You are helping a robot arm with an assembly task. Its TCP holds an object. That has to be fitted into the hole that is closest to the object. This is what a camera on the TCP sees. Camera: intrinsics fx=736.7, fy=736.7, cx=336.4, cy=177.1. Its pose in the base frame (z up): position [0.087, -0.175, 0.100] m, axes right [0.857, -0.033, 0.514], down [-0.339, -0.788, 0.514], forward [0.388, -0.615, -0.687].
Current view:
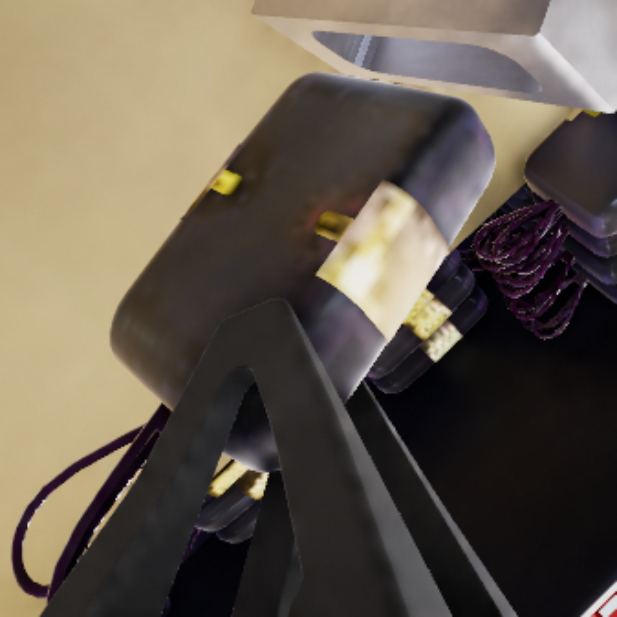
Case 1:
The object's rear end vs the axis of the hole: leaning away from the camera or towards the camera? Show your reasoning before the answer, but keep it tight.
If it were straight, the object would be seen about 78° from end-on
It's seen about 65° from end-on
Its rear end leans 78 - 65 = 13° towards the camera, so its leading end points away from the camera
Answer: towards

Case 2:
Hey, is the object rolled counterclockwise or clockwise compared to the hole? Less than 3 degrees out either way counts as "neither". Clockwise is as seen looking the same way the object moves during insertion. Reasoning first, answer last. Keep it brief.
Across its leading end, its midline runs from (386, 77) to (416, 123)
Matched to the hole, that would run from (387, 77) to (415, 122)
So it's rolled about 1° counterclockwise
Answer: neither

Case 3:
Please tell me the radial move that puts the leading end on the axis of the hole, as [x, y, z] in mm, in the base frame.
[0.3, -0.3, 0.1]

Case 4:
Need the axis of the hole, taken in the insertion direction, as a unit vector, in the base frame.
[0.65, 0.67, -0.36]

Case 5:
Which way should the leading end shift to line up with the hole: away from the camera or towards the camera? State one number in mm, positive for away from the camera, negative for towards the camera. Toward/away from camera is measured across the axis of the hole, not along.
0.2
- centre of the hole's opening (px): (418, 60)
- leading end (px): (401, 100)
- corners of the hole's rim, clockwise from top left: (298, 28), (500, 46), (554, 96), (360, 70)
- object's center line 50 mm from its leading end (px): (282, 267)
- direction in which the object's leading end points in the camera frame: [0.56, -0.77, 0.30]
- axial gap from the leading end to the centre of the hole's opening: 10.8 mm
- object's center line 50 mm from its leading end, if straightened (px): (329, 295)
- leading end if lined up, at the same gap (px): (403, 101)
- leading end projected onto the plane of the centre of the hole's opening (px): (417, 59)
